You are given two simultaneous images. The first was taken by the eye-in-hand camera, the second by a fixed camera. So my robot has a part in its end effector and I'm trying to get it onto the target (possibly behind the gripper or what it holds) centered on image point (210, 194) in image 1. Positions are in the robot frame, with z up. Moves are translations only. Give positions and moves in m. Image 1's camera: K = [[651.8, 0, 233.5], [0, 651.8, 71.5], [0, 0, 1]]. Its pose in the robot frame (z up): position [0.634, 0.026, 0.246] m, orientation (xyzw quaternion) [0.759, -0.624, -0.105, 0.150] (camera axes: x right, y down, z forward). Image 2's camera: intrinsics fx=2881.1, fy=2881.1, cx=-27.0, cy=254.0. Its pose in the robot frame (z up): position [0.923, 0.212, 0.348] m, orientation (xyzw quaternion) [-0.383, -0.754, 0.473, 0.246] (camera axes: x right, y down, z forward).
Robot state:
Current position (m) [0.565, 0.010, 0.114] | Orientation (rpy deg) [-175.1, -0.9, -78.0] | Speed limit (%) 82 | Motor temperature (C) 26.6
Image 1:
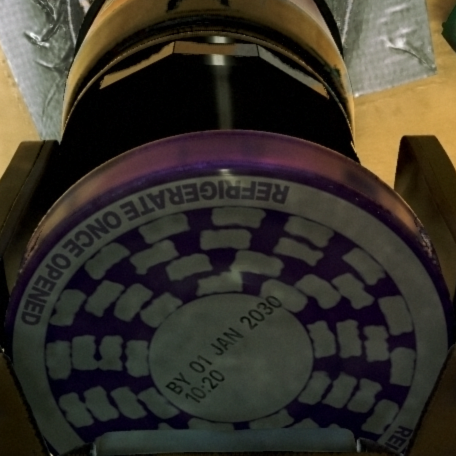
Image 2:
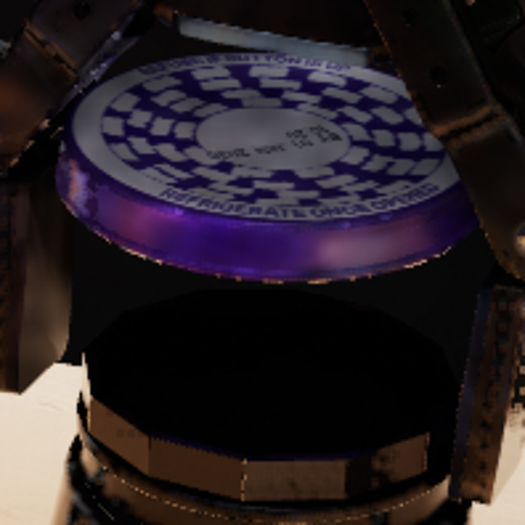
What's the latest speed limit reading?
82%

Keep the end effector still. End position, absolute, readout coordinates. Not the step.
[0.565, 0.010, 0.114]
